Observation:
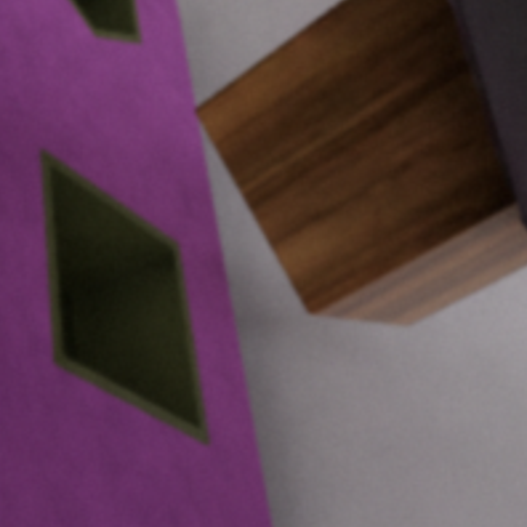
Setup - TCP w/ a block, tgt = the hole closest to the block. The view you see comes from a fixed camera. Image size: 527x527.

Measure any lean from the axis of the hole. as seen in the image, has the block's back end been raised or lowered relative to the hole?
it's been raised.
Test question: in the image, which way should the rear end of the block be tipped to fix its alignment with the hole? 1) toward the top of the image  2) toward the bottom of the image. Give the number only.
2
